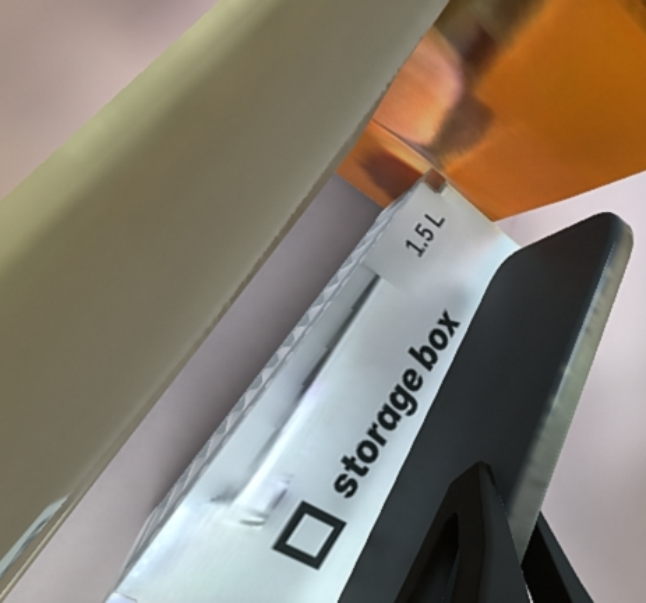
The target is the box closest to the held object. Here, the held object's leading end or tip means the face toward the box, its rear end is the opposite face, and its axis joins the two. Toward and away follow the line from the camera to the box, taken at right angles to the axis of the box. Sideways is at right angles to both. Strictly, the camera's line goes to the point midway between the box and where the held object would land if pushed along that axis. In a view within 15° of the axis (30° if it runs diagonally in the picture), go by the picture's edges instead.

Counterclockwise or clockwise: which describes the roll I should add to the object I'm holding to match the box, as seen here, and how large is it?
Clockwise, 5°.
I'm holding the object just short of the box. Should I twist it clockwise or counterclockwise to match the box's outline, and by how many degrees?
Clockwise, 5 degrees.
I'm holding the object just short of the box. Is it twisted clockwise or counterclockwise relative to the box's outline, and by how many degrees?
Counterclockwise, 5 degrees.
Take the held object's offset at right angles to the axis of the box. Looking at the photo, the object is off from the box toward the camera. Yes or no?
No
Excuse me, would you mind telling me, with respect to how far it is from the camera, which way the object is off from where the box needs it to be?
Too far from the camera
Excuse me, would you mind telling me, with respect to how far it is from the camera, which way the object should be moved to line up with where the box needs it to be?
Nearer the camera
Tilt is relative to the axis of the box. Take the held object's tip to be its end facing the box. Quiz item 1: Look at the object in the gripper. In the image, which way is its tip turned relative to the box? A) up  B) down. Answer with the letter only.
B
